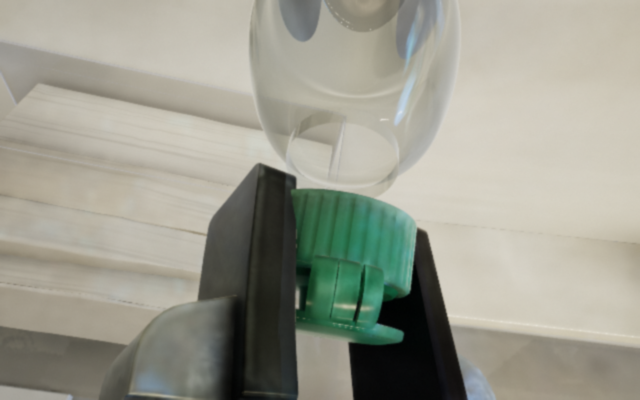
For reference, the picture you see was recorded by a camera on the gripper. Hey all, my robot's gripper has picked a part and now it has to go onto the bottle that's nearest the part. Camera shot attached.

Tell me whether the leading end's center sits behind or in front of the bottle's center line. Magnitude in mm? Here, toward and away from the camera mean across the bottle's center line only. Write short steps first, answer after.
Leading end at [338, 218], bottle at [342, 153]
Gap along the axis ≈ 15.4 mm
Pushed straight on, it lands at [343, 162]
Its miss has a component of 9.4 px away from the viewer
Scale that way ≈ 3.39 px/mm
Offset = 9.4 / 3.39 = 2.8 mm
Answer: behind, 2.8 mm
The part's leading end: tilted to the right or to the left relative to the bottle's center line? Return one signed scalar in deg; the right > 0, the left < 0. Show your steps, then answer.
Leading end at [338, 218]
20 mm back along its center line: [321, 325]
If it were straight, that would be at [328, 316]
The difference has a component of 6.0 px to the left
At about 5.93 px/mm, that's 6.0 / 5.93 = 1.0 mm
Its tail end leans asin(1.0 / 20) = 3° that way, so its leading end points to the right
Answer: 3
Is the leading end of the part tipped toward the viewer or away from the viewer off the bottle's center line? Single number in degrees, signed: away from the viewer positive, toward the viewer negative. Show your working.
If it were straight, the part would be seen about 52° from end-on
It's seen about 72° from end-on
Its tail end leans 72 - 52 = 20° away from the viewer, so its leading end points toward the viewer
Answer: -20
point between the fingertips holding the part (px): [319, 220]
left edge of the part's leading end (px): [262, 206]
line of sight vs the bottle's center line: 43°
